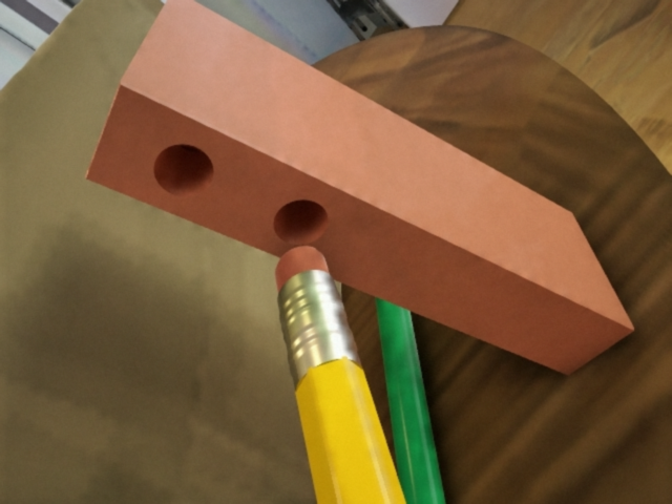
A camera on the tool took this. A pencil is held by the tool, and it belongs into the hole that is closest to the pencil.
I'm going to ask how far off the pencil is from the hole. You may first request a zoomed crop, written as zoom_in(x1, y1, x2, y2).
zoom_in(90, 80, 500, 490)
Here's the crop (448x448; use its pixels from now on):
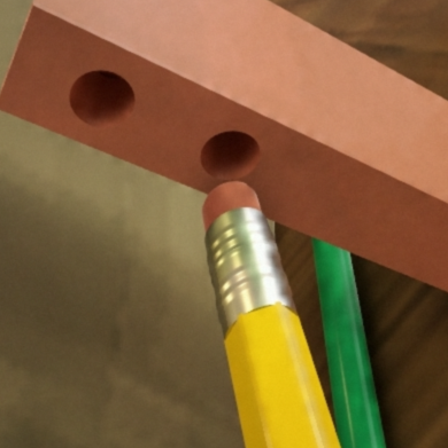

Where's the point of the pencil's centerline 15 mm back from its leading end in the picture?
[254, 301]

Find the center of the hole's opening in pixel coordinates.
[230, 156]

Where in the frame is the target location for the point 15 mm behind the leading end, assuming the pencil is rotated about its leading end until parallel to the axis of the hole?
[223, 308]

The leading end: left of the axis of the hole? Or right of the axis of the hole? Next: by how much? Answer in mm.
0.1 mm left

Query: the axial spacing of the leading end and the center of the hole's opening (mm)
11.1

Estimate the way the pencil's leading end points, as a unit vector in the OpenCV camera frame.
[-0.22, -0.63, 0.74]

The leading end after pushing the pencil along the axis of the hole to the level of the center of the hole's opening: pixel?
[229, 140]

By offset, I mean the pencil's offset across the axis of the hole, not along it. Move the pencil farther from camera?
Yes

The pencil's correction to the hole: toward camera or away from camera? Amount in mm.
Away from camera, 2.6 mm.

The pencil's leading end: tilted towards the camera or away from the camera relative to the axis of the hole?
away

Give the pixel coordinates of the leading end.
[227, 200]
